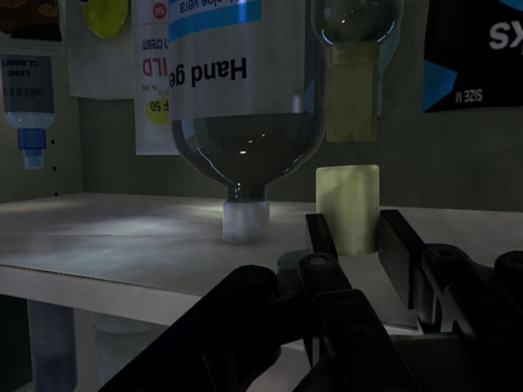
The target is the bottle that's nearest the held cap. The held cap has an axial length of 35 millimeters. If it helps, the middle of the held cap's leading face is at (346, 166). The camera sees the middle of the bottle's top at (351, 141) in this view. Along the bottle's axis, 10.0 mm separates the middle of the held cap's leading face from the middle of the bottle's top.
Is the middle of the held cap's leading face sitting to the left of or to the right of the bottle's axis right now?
left
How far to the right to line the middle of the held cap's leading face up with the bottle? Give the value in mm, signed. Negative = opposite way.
+1.6
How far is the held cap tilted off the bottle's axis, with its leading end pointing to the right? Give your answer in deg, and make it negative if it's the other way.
-2.9
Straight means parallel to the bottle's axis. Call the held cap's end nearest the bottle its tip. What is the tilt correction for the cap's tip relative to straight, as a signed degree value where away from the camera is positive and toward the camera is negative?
-3.6°
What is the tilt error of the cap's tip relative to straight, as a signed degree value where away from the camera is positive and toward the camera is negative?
+3.6°
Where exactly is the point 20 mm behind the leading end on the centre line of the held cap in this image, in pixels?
(348, 215)
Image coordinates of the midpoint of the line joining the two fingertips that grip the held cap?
(349, 234)
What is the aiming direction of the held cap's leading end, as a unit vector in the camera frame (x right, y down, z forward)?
[-0.05, -1.00, -0.04]
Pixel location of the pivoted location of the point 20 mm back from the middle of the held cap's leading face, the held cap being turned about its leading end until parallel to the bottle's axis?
(346, 215)
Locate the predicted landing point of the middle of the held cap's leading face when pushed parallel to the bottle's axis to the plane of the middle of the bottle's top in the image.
(347, 141)
